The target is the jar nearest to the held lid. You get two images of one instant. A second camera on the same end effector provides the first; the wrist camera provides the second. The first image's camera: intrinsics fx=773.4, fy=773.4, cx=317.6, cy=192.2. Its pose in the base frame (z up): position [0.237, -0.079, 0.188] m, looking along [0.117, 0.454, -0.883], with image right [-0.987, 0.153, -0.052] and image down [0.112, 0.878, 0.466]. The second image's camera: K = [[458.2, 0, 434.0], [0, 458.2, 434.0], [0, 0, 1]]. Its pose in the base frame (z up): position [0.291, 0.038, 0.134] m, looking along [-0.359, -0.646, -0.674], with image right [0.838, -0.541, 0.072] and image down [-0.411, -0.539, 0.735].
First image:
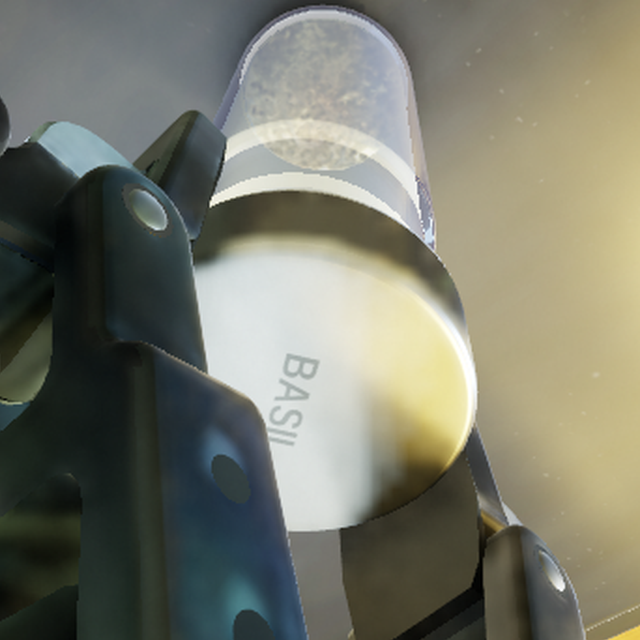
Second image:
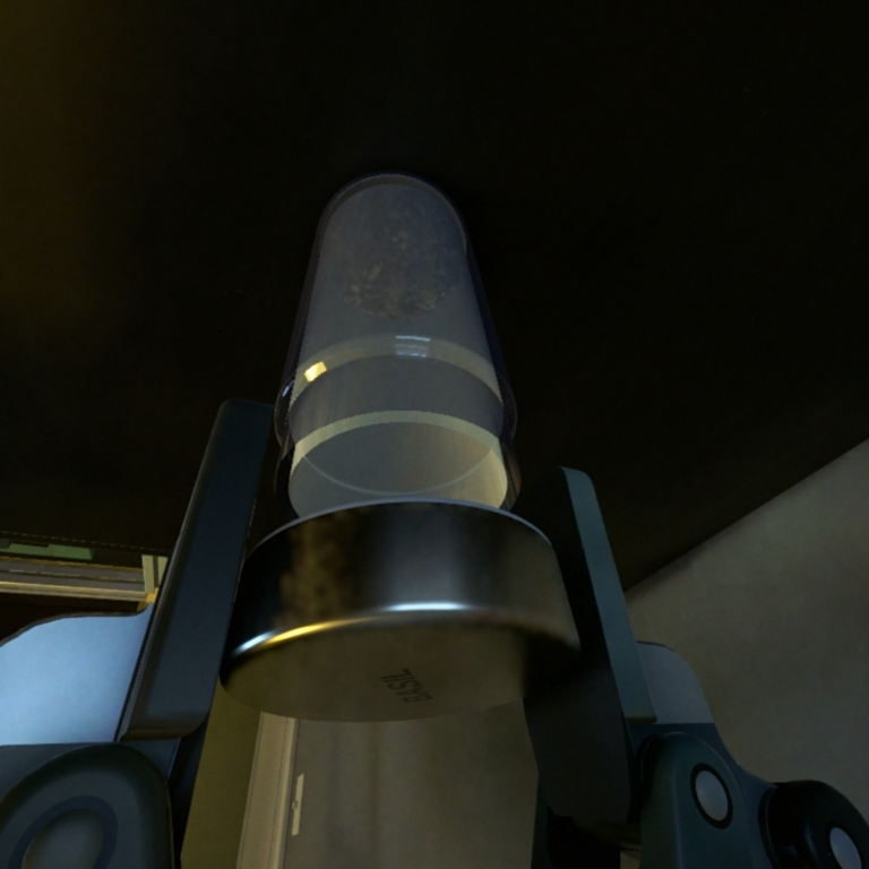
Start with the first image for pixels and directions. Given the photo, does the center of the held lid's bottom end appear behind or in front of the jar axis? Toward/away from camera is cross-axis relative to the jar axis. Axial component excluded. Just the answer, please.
In front

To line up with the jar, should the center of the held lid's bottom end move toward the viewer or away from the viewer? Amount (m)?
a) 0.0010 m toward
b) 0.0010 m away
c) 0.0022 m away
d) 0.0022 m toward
c

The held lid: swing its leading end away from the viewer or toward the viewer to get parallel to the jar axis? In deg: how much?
1 deg toward

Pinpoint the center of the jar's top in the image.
(303, 247)

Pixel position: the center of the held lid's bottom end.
(297, 335)

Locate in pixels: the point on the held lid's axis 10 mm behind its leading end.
(291, 385)

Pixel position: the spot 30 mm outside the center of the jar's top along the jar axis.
(288, 368)

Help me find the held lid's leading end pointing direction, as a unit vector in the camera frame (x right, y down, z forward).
[0.05, -0.46, 0.89]

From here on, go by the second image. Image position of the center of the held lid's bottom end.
(403, 582)

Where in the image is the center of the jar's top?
(398, 442)

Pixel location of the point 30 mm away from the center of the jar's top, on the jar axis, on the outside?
(403, 605)

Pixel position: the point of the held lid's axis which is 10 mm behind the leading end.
(405, 654)

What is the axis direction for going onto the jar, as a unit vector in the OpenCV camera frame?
[-0.07, -0.73, 0.67]

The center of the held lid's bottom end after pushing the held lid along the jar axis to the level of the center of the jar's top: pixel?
(399, 450)

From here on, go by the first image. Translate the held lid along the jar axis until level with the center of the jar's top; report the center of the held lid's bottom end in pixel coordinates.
(309, 237)

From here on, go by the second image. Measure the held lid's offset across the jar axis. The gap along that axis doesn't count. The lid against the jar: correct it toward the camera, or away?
toward the camera

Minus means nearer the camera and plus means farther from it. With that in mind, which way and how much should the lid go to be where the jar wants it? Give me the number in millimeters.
-2.3 mm
